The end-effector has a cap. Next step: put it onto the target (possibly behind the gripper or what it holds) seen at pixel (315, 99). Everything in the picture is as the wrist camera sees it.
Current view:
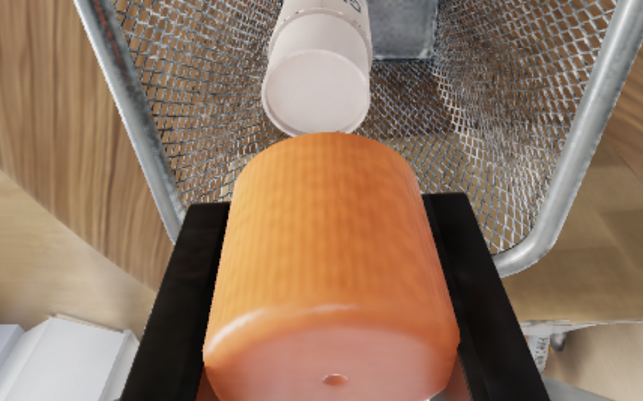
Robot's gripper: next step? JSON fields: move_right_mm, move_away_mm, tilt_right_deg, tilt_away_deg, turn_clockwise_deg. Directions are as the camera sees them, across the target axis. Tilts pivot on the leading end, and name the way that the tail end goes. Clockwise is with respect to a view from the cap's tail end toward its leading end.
{"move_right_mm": -3.6, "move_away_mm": 2.3, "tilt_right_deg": -4, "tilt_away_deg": -1, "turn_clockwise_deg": 0}
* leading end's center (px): (327, 203)
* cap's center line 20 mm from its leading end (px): (332, 338)
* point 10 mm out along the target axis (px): (312, 126)
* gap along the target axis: 33 mm
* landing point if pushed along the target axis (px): (332, 91)
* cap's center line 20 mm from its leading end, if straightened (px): (320, 336)
